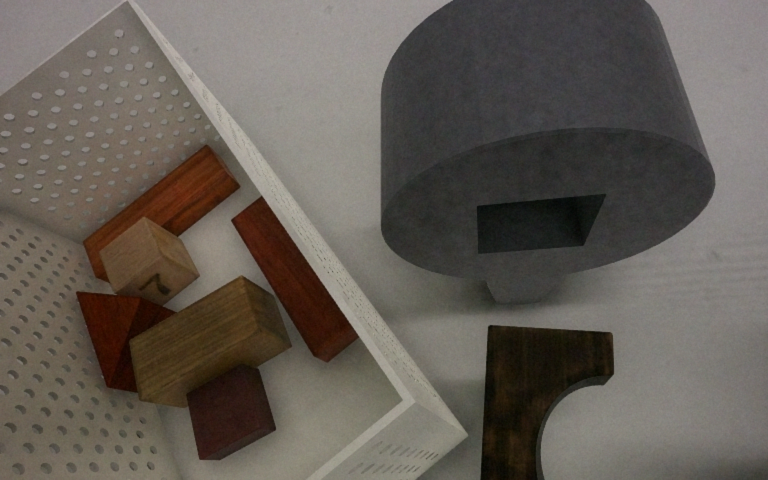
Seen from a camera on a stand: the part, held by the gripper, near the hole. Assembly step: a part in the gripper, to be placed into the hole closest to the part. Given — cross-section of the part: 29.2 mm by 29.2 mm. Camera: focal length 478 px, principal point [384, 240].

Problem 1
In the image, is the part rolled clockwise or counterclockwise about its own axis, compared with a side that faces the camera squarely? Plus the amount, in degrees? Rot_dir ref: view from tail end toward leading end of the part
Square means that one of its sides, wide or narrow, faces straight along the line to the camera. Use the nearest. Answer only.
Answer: Counterclockwise, 1°
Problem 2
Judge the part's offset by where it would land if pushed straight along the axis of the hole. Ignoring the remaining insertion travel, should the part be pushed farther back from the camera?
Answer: No.
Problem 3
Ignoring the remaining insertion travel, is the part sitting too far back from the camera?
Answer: Yes.
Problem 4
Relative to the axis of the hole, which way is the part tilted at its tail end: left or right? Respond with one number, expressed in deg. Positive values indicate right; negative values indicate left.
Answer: -9
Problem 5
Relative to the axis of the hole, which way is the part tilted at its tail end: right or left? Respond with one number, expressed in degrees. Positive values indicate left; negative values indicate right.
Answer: 9
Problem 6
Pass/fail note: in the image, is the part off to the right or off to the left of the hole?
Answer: Off to the left
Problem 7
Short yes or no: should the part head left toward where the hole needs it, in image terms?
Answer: No
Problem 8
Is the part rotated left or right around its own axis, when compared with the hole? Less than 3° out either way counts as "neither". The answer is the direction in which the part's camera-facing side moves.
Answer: Left
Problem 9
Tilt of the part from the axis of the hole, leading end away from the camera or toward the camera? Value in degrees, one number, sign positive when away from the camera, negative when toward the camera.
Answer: -3
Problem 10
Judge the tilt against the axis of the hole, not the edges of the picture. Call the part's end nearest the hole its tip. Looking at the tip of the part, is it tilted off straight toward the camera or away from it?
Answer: Toward
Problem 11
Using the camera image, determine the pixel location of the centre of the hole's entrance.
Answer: [534, 227]
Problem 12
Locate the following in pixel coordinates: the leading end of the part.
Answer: [549, 337]
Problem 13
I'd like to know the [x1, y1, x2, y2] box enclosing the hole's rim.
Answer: [476, 193, 607, 254]
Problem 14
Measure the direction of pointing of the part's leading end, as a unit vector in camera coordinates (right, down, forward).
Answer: [0.12, -0.94, 0.33]
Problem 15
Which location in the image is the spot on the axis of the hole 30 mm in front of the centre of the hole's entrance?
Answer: [550, 332]
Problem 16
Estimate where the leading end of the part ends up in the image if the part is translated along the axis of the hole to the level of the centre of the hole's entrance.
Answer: [534, 240]
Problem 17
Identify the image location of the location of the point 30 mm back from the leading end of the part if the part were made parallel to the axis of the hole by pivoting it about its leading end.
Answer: [567, 458]
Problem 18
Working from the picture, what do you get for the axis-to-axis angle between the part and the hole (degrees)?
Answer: 9°
